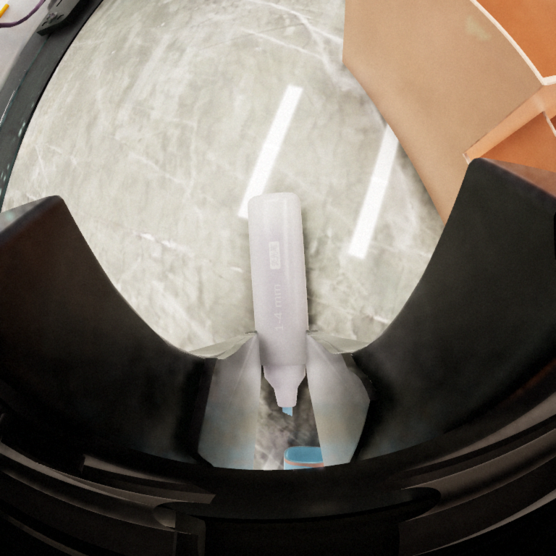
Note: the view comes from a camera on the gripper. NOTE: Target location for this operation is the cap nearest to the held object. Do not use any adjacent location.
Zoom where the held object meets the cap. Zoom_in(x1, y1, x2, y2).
zoom_in(230, 350, 380, 500)
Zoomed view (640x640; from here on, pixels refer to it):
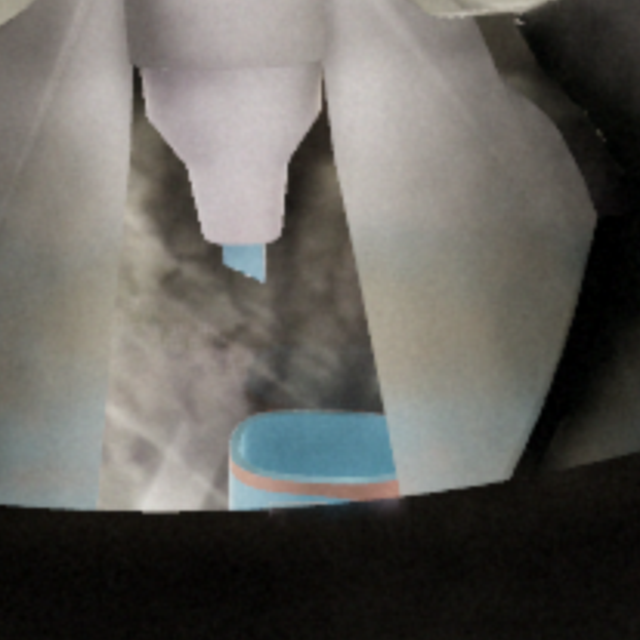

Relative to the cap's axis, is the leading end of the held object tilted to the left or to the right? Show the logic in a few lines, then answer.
Leading end at [253, 278]
20 mm back along its center line: [243, 116]
If it were straight, that would be at [254, 116]
The difference has a component of 11.6 px to the left
At about 9.43 px/mm, that's 11.6 / 9.43 = 1.2 mm
Its back end leans asin(1.2 / 20) = 3° that way, so its leading end points to the right
=> Right

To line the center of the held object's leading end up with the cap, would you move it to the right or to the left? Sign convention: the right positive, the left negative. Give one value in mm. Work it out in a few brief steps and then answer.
Leading end at [253, 278], cap at [328, 445]
Gap along the axis ≈ 24.1 mm
Pushed straight in, it lands at [251, 446]
Its miss has a component of 76.5 px to the left
Scale that way ≈ 8.47 px/mm
Offset = 76.5 / 8.47 = 9.0 mm
=> 9.0

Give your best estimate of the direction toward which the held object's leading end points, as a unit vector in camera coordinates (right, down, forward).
[0.07, 1.00, 0.02]

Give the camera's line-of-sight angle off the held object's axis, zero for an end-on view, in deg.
61°
